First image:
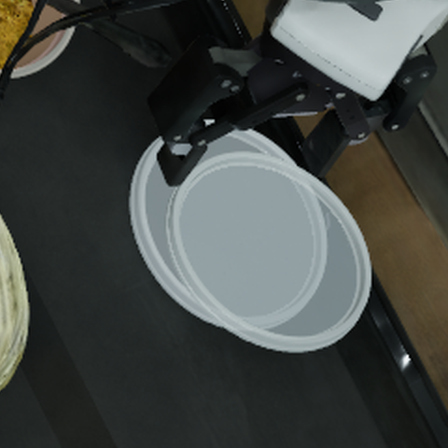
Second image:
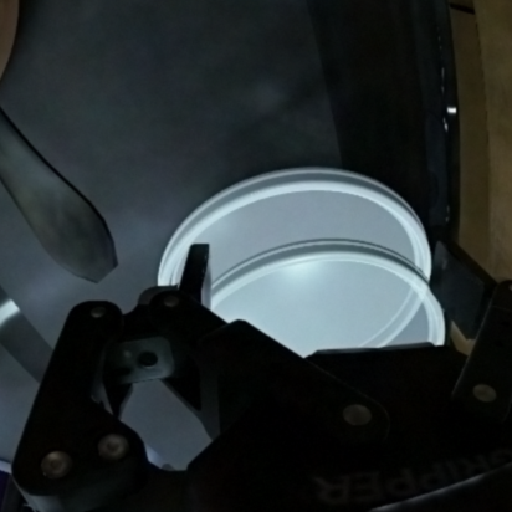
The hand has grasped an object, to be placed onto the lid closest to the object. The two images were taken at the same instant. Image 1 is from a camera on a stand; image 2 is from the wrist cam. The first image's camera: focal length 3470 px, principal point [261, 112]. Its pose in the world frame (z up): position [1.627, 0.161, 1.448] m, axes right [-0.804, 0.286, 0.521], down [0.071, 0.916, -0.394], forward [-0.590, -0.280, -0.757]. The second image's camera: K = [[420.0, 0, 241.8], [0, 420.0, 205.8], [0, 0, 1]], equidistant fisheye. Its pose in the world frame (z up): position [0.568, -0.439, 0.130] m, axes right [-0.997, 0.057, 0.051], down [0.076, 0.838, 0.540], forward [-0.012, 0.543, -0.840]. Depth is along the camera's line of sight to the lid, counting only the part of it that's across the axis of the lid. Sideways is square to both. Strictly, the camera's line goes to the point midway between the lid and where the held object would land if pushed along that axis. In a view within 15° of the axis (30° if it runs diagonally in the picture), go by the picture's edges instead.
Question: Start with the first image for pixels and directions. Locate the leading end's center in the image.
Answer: [266, 253]

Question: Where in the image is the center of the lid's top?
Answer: [235, 220]

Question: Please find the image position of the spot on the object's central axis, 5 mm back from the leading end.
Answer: [271, 248]

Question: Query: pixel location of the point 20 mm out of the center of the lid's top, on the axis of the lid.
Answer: [254, 206]

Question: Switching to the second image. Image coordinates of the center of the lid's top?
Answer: [300, 304]

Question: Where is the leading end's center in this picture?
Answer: [314, 357]

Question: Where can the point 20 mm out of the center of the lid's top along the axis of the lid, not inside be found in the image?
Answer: [308, 340]

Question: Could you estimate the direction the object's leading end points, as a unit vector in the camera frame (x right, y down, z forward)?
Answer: [-0.02, -0.40, 0.92]

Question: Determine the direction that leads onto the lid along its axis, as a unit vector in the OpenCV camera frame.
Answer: [-0.05, -0.54, 0.84]

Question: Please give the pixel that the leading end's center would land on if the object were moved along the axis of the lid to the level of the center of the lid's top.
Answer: [310, 338]

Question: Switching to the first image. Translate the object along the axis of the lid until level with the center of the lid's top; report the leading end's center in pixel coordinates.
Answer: [255, 260]

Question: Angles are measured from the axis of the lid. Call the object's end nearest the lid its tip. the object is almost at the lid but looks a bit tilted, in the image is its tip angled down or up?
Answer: its tip is angled down.
